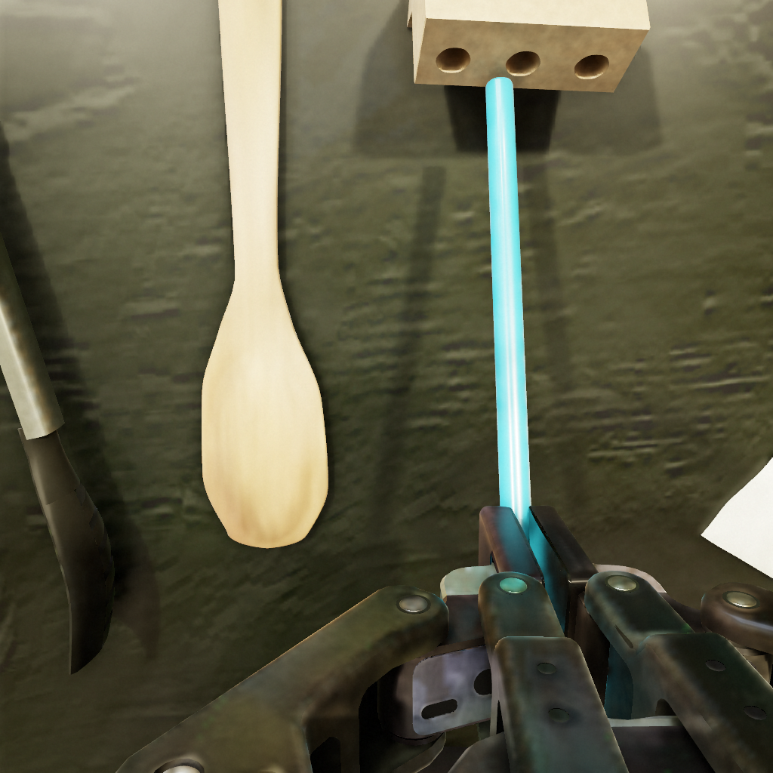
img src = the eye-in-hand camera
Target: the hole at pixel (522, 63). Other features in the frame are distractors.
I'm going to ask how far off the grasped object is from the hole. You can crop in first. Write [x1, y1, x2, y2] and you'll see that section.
[430, 20, 580, 170]
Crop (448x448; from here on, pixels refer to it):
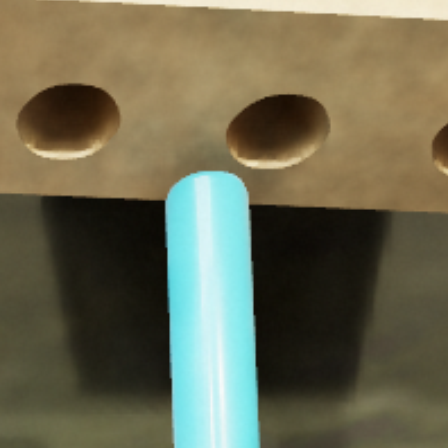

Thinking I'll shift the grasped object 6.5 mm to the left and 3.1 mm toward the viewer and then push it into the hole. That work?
No. That move goes the wrong way. Tilt the grasped object's tail end 5.8° toward the viewer, pivoting on its leading end. Shift the grasped object 6.5 mm to the right and 3.1 mm toward the viewer. Then guide it straight in.
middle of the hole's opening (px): [277, 132]
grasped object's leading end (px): [206, 189]
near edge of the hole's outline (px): [275, 94]
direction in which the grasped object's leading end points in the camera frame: [-0.01, -0.98, 0.18]
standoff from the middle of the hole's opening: 2.2 mm
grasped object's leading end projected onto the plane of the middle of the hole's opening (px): [205, 169]
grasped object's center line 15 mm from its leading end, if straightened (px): [217, 333]
